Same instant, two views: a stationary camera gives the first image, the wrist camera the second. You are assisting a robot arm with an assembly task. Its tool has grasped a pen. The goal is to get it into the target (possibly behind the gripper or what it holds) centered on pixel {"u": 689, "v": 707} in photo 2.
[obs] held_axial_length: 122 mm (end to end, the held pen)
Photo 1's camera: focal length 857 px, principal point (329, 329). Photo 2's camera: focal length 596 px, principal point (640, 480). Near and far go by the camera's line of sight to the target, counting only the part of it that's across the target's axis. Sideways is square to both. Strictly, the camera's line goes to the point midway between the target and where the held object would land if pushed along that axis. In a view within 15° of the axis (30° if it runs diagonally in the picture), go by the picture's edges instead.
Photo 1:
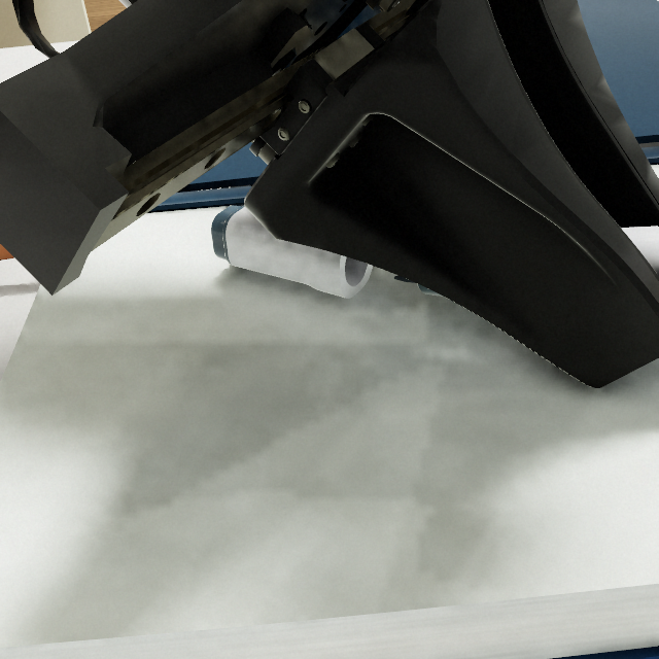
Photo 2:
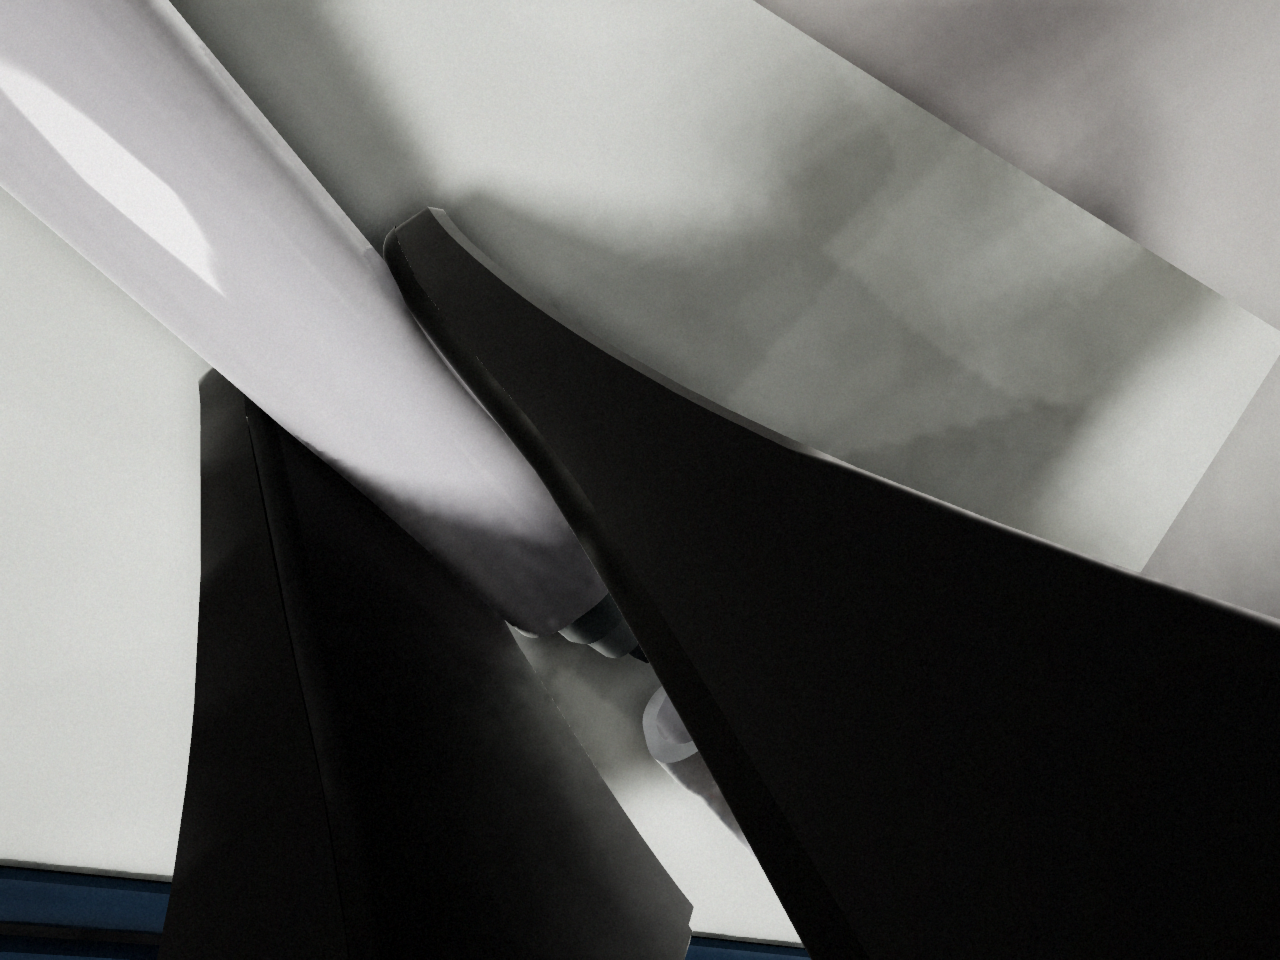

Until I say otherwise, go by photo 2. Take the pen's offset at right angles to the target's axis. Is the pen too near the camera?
No

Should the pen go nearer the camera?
Yes

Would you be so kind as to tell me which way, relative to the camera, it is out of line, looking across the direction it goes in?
Away from the camera

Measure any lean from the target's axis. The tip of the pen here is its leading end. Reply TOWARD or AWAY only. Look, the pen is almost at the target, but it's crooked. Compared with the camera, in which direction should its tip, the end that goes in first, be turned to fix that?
TOWARD
